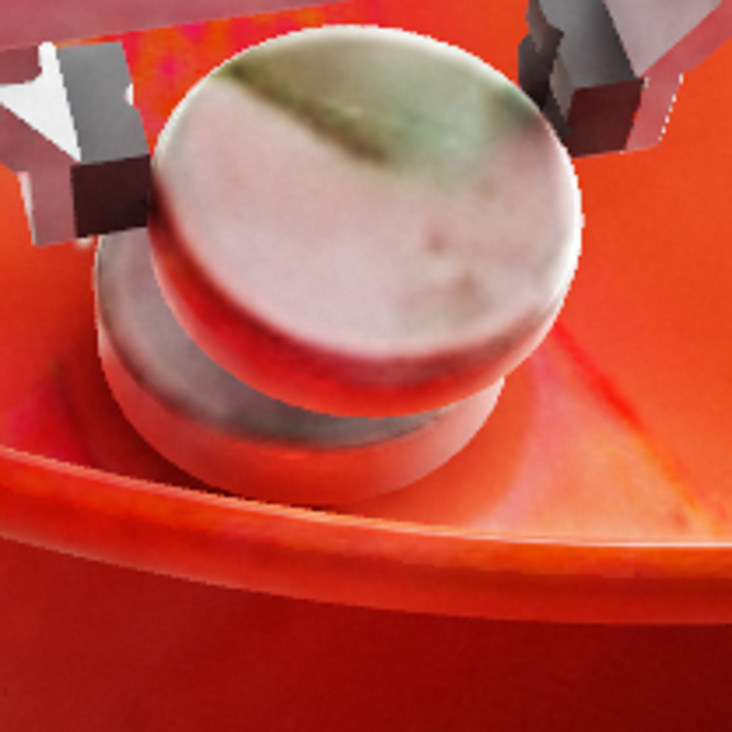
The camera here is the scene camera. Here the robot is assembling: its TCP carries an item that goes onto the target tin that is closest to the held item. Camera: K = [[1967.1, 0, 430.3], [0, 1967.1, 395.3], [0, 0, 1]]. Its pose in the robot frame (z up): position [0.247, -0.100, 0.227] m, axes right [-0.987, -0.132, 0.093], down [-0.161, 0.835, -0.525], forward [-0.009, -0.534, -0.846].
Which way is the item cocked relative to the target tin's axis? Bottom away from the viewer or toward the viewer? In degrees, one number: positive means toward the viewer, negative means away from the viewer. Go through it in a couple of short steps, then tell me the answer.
If it were straight, the item would be seen about 37° from end-on
It's seen about 33° from end-on
Its top leans 37 - 33 = 4° toward the viewer, so its bottom points away from the viewer
=> -4
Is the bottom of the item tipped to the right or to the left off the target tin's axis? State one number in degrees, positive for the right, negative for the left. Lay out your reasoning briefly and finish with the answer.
Bottom at [362, 231]
10 mm back along its center line: [369, 187]
If it were straight, that would be at [367, 182]
The difference has a component of 2.3 px to the right
At about 8.2 px/mm, that's 2.3 / 8.2 = 0.3 mm
Its top leans asin(0.3 / 10) = 2° that way, so its bottom points to the left
=> -2
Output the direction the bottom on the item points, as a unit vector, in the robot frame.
[0.03, -0.07, -1.00]
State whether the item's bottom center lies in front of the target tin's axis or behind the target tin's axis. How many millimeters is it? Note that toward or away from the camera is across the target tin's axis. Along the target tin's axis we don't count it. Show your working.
Bottom at [362, 231], target tin at [310, 269]
Gap along the axis ≈ 11.5 mm
Pushed straight on, it lands at [356, 283]
Its miss has a component of 9.8 px toward the viewer
Scale that way ≈ 6.21 px/mm
Offset = 9.8 / 6.21 = 1.6 mm
=> 1.6 mm in front
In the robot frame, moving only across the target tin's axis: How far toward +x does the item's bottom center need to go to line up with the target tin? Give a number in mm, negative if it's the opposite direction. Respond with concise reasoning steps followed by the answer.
Move to the right ≈ -6.2 mm, along [-1.00, -0.09, 0.00]
Move away from the viewer ≈ 1.6 mm, along [0.09, -1.00, 0.00]
x: -6.2 × -1.0 + 1.6 × 0.09 = 6.3 mm
=> 6.3
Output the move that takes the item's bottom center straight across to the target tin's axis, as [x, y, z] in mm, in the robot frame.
[6.3, -1.0, 0.0]
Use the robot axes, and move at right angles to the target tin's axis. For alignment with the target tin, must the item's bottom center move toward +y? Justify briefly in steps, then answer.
Move to the right ≈ -6.2 mm, along [-1.00, -0.09, 0.00]
Move away from the viewer ≈ 1.6 mm, along [0.09, -1.00, 0.00]
y: -6.2 × -0.09 + 1.6 × -1.0 = -1.0 mm
=> No
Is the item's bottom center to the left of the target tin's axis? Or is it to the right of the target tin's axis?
Right
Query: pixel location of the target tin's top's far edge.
[326, 104]
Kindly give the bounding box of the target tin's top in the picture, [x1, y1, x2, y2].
[93, 107, 521, 452]
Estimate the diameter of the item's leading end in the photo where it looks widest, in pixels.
426
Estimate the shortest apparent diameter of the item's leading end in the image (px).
357
